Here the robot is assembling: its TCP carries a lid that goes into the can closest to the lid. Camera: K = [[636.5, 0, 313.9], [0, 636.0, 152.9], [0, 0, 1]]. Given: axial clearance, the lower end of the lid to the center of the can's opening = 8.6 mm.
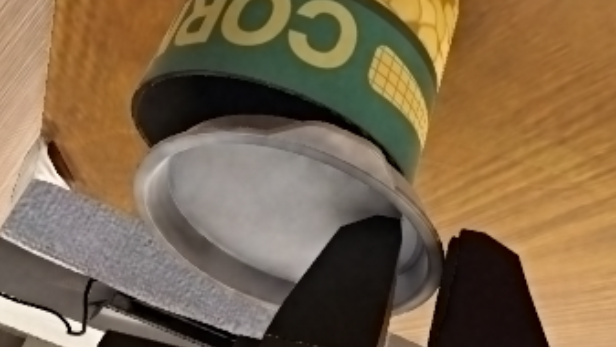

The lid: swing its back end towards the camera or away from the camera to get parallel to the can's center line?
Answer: away
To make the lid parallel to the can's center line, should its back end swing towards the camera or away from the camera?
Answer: away
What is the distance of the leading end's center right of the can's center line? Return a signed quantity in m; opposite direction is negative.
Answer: 0.0091
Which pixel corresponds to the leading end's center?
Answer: [294, 210]
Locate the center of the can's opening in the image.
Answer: [267, 163]
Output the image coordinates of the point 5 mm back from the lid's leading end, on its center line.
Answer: [287, 229]
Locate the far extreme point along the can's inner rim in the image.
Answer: [253, 211]
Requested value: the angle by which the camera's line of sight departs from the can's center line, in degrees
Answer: 65°
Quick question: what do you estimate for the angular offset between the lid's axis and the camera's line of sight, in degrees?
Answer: 57°
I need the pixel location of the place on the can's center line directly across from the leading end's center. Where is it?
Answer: [254, 196]
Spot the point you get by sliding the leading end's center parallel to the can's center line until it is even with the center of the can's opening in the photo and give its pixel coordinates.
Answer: [306, 176]
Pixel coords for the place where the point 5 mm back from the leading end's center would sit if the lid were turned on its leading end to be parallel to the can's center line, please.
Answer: [286, 230]
